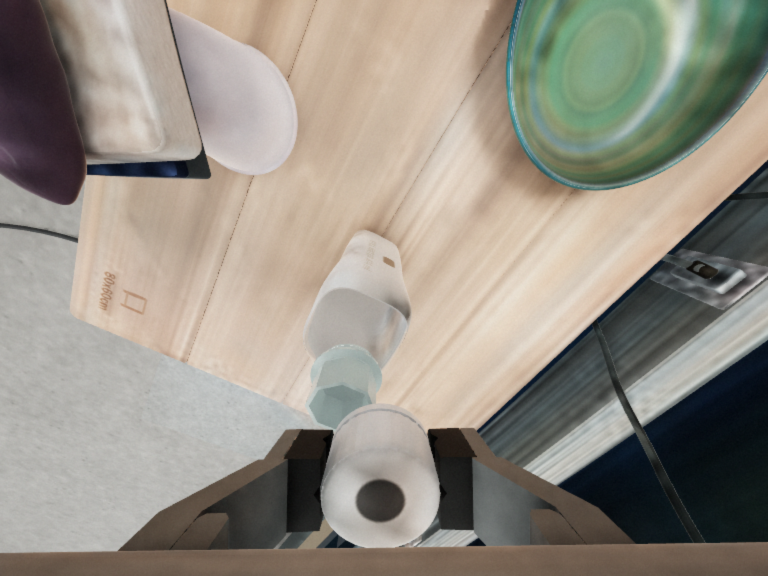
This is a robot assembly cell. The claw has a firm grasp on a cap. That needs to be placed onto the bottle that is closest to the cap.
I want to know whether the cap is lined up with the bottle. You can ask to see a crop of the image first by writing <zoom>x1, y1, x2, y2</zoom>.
<zoom>300, 346, 530, 576</zoom>
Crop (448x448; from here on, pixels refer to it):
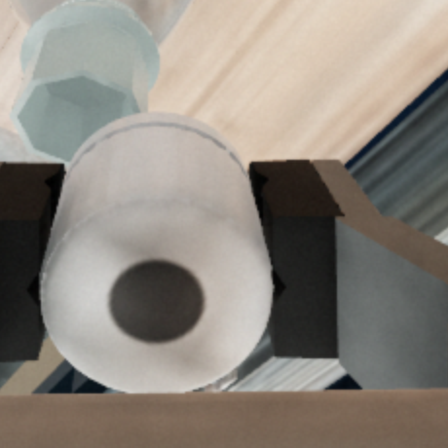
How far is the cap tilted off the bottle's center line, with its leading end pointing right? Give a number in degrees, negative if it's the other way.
1.0
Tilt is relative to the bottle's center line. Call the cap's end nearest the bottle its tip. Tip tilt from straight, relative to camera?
13.8° away from the camera.
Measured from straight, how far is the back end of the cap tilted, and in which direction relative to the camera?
13.8°, toward the camera
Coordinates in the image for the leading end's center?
(156, 196)
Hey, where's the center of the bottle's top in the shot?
(78, 122)
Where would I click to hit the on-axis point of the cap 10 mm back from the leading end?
(156, 250)
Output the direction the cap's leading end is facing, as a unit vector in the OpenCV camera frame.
[-0.01, -0.15, 0.99]
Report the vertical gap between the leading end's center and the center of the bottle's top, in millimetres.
12.6
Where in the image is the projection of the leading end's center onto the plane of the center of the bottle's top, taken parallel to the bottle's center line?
(157, 131)
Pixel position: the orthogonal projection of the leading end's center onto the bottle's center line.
(65, 187)
